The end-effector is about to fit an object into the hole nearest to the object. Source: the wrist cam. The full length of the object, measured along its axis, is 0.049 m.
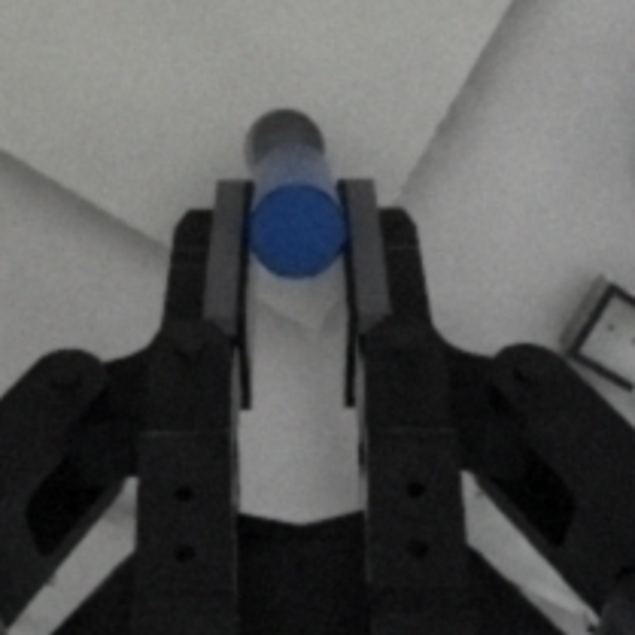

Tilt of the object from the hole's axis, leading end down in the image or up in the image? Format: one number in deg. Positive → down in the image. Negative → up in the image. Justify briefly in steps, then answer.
Leading end at (293, 180)
30 mm back along its center line: (295, 209)
If it were straight, that would be at (278, 193)
The difference has a component of 16.3 px down in the image
At about 5.58 px/mm, that's 16.3 / 5.58 = 2.9 mm
Its back end leans asin(2.9 / 30) = 6° that way, so its leading end points up in the image
=> -6

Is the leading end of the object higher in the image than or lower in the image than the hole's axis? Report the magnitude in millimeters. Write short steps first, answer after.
Leading end at (293, 180), hole at (283, 149)
Gap along the axis ≈ 4.4 mm
Pushed straight in, it lands at (295, 179)
Its miss has a component of 29.6 px down in the image
Scale that way ≈ 4.75 px/mm
Offset = 29.6 / 4.75 = 6.2 mm
=> lower, 6.2 mm

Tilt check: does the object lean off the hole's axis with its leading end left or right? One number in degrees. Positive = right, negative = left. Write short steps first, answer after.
Leading end at (293, 180)
30 mm back along its center line: (295, 209)
If it were straight, that would be at (278, 193)
The difference has a component of 17.2 px right
At about 5.57 px/mm, that's 17.2 / 5.57 = 3.1 mm
Its back end leans asin(3.1 / 30) = 6° that way, so its leading end points left
=> -6

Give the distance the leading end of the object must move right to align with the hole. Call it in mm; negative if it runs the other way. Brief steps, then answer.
Leading end at (293, 180), hole at (283, 149)
Gap along the axis ≈ 4.4 mm
Pushed straight in, it lands at (295, 179)
Its miss has a component of 11.7 px right
Scale that way ≈ 4.73 px/mm
Offset = 11.7 / 4.73 = 2.5 mm
=> -2.5

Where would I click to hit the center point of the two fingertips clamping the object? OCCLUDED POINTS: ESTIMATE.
(295, 243)

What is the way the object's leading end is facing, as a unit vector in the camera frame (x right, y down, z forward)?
[-0.11, -0.25, 0.96]

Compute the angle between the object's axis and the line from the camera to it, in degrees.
10°
